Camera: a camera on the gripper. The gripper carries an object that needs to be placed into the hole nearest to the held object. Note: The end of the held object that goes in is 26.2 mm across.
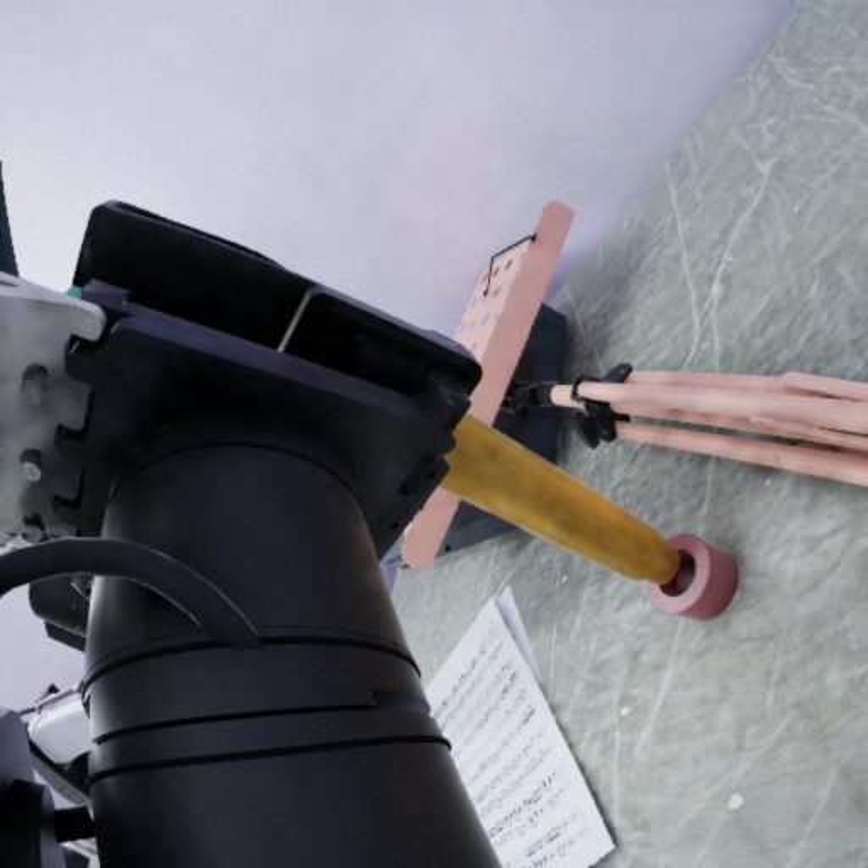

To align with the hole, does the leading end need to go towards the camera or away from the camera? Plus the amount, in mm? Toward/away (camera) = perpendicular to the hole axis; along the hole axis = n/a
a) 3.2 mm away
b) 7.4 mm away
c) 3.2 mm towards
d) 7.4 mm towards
d
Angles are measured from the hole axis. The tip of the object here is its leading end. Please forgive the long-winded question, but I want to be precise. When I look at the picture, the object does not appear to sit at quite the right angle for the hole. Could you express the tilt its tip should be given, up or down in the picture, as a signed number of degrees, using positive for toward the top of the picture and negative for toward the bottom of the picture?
+6°
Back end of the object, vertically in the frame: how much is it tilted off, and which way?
6°, up
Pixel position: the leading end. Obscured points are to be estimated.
(664, 566)
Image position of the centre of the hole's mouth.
(676, 572)
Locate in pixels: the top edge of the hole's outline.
(685, 549)
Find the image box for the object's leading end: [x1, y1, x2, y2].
[649, 547, 680, 585]
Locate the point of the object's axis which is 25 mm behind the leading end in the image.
(638, 552)
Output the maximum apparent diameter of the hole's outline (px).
50
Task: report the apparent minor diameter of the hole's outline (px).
35
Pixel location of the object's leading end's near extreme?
(678, 571)
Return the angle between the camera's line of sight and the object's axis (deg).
42
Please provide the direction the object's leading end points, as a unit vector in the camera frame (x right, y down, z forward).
[0.85, 0.47, 0.23]
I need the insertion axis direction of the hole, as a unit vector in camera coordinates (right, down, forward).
[0.89, 0.38, 0.24]
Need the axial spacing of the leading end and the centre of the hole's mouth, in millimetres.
3.9
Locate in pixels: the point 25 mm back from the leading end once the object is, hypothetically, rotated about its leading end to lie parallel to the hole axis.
(637, 556)
